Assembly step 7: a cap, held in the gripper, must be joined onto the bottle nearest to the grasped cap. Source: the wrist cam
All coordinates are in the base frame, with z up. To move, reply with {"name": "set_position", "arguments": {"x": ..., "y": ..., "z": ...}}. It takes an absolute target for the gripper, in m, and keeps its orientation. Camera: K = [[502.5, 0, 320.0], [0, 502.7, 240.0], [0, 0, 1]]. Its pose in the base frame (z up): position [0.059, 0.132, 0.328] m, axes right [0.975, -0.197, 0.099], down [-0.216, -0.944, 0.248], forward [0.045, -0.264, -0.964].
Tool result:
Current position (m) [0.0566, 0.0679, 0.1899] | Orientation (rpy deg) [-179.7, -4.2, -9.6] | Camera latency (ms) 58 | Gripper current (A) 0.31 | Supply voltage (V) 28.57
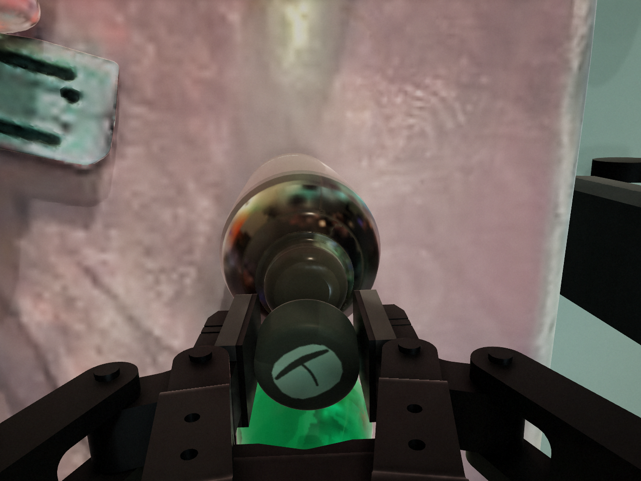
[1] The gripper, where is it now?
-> [0.0566, 0.0679, 0.1899]
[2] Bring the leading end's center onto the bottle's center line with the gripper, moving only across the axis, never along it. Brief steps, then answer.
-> Now at [0.0566, 0.0679, 0.1899]
Move by [0.0028, 0.0120, 0.0000]
x: 0.0566 + 0.0028 = 0.0594
y: 0.0679 + 0.0120 = 0.0799
z: 0.1899 + 0.0000 = 0.1899
=> {"name": "set_position", "arguments": {"x": 0.0594, "y": 0.0799, "z": 0.1899}}
